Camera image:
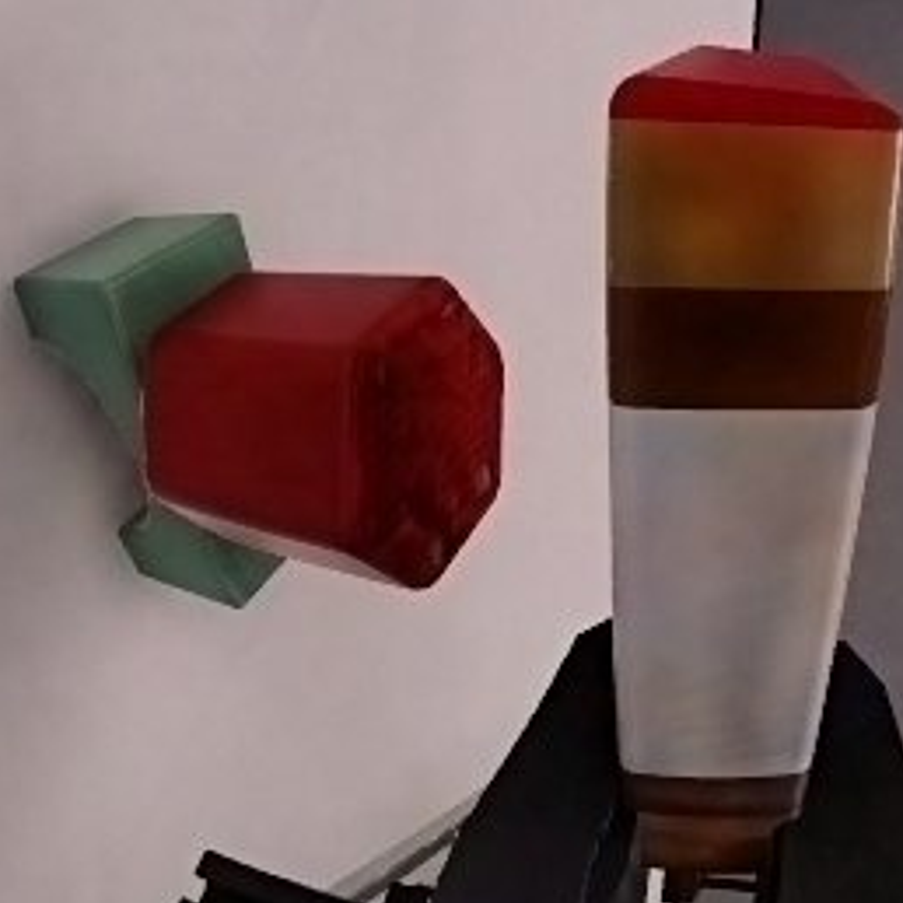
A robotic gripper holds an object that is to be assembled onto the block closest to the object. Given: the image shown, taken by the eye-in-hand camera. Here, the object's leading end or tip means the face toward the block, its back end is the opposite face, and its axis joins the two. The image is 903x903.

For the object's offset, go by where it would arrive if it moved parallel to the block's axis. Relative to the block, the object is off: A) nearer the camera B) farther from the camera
A
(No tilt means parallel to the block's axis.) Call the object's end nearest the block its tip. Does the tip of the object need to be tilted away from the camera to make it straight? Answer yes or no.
yes
